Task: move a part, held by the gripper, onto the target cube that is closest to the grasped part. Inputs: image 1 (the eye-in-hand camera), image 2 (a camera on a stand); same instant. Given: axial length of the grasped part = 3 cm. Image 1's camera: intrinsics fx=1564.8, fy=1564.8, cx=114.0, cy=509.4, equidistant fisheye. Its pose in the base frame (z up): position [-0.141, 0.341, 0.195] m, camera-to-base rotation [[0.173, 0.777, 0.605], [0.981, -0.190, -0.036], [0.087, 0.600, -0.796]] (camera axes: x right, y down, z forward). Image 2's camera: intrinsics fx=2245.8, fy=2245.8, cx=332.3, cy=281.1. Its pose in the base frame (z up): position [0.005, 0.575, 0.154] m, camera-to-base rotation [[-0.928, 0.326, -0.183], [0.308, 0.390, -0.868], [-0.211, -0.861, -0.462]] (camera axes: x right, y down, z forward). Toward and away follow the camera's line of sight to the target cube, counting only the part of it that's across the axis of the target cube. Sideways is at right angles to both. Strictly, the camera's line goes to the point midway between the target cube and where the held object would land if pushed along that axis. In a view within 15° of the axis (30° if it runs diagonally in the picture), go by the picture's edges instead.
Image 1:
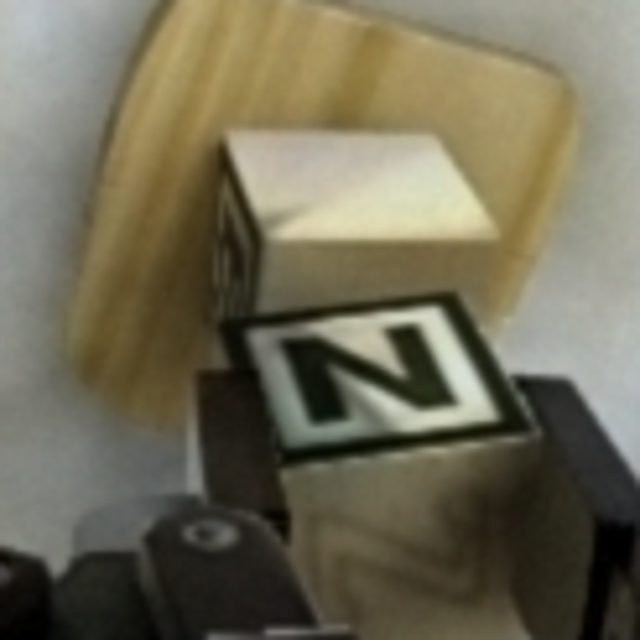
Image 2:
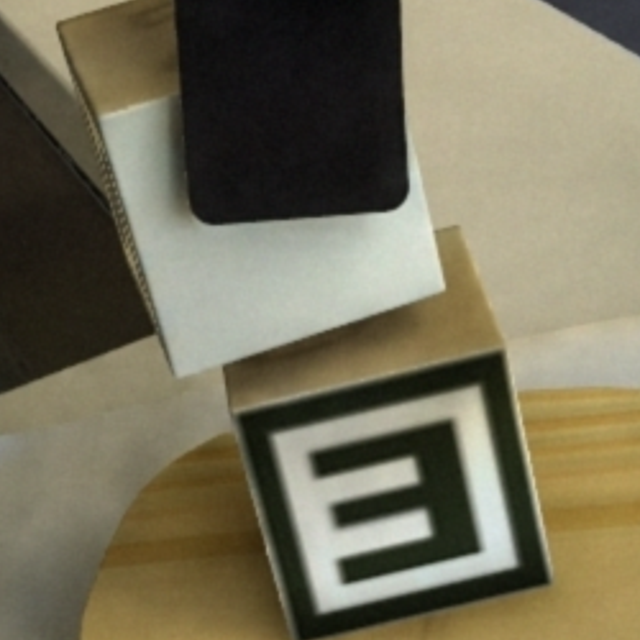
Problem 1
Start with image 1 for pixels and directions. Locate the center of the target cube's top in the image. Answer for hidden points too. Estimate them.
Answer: [368, 344]
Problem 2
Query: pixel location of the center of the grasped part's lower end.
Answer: [339, 408]
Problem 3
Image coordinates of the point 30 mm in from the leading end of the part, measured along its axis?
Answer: [396, 567]
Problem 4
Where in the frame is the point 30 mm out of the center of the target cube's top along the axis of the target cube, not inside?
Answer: [430, 492]
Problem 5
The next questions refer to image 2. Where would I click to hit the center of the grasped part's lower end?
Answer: [280, 278]
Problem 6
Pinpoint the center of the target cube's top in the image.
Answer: [350, 311]
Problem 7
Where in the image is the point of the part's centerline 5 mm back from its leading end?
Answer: [270, 238]
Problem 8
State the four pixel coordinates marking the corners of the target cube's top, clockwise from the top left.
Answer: [208, 282], [461, 220], [507, 343], [226, 412]
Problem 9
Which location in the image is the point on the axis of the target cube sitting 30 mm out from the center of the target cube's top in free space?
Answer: [288, 58]
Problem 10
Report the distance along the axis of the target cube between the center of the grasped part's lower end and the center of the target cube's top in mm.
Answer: 4 mm
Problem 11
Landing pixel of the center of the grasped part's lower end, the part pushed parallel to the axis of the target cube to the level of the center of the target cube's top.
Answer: [288, 309]
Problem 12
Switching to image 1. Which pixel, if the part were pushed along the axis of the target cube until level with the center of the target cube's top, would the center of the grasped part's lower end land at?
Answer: [332, 390]
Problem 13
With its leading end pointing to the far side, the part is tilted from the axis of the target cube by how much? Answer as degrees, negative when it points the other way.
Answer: 0
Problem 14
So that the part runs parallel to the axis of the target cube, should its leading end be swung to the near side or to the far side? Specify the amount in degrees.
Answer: 0°
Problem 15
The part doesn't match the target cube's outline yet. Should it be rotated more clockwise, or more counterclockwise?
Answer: It should be rotated more clockwise.
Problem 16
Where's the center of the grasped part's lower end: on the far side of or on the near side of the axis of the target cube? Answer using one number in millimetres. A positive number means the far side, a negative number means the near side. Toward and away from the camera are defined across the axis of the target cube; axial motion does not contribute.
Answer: 4
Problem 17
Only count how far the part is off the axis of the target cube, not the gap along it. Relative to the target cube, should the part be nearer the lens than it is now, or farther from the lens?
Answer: Nearer
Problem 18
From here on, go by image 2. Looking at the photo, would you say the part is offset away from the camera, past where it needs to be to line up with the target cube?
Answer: Yes
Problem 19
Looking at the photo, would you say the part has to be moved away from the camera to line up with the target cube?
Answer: No
